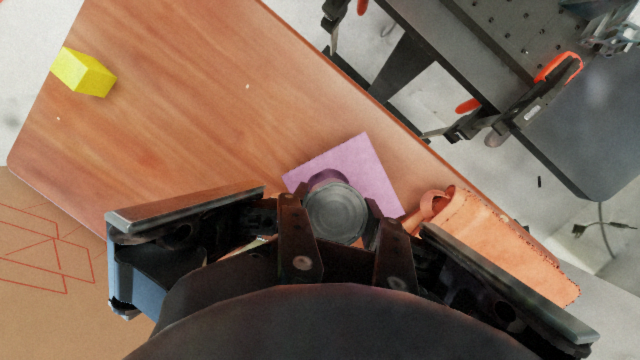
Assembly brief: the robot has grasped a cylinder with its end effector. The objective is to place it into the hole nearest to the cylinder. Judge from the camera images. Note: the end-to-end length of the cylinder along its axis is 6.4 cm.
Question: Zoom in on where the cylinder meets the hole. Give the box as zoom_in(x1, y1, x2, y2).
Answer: zoom_in(290, 110, 400, 220)
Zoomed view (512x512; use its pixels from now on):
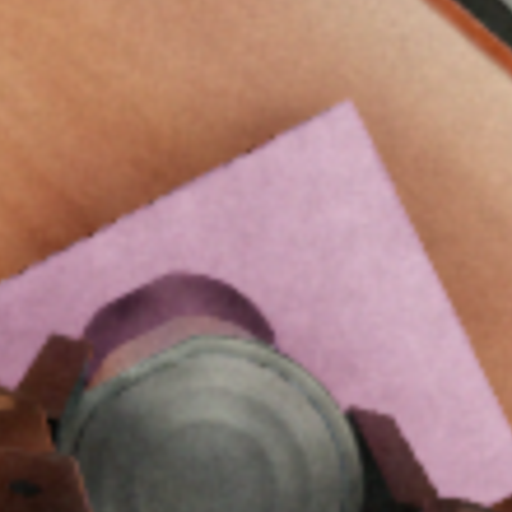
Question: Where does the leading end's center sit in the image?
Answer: [190, 420]
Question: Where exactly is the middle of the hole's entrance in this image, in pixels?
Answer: [177, 376]
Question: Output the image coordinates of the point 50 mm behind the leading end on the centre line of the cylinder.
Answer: [202, 471]
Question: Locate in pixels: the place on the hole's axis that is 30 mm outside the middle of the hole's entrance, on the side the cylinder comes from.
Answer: [175, 413]
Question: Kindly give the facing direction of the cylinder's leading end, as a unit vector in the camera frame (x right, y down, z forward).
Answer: [0.02, -0.06, 1.00]
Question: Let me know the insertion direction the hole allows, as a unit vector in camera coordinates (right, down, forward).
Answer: [0.05, -0.17, 0.98]
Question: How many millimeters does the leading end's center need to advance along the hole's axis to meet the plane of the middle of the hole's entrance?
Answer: Hard to tell from nearly end-on: probably 0 to 18 mm. A look from the side would help.
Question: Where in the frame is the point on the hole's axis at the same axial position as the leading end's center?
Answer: [177, 383]
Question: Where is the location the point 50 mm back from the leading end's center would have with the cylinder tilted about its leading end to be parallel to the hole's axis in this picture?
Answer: [190, 507]
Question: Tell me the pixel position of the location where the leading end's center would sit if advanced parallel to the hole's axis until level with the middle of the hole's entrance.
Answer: [190, 411]
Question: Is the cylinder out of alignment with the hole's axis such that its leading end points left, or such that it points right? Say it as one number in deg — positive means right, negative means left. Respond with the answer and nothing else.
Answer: -2
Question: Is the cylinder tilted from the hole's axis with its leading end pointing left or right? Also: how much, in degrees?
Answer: Left, 2 degrees
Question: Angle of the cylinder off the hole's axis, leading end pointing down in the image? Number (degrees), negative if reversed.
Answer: 6
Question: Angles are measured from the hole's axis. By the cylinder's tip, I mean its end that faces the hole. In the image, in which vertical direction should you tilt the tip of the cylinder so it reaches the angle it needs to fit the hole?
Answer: Up
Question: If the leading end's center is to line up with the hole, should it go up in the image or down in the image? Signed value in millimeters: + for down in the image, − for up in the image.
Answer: -7.5
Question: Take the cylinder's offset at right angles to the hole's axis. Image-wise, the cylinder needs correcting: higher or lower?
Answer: Higher
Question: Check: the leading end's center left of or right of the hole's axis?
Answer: Right
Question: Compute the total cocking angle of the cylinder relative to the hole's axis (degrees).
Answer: 7 degrees
